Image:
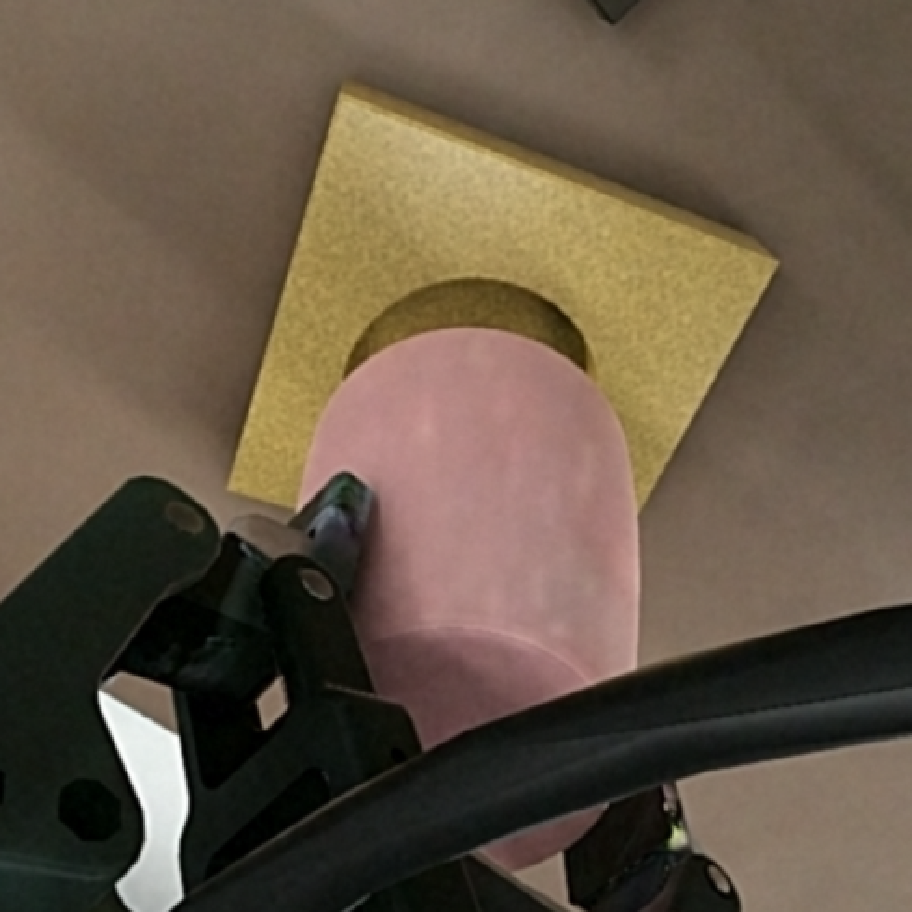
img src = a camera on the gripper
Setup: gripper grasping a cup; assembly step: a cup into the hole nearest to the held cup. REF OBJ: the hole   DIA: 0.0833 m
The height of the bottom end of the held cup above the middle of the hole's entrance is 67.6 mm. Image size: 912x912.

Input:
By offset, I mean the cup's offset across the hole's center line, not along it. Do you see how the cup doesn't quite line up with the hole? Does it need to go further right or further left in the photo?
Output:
It needs to go further right.
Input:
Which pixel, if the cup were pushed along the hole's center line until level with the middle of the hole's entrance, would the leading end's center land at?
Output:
(456, 373)
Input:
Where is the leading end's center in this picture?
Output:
(468, 482)
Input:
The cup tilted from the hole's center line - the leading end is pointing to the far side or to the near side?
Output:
Far side
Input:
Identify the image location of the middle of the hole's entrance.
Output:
(469, 404)
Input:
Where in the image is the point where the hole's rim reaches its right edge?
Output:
(599, 388)
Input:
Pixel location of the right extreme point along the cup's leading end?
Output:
(629, 467)
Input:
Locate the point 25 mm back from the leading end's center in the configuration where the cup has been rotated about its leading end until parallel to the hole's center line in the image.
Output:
(474, 536)
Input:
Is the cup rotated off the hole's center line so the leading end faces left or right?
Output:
Right
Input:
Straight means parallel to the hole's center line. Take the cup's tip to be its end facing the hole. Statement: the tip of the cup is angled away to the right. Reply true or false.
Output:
true
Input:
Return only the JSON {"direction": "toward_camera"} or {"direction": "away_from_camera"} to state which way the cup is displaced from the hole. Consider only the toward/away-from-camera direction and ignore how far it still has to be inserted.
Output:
{"direction": "toward_camera"}
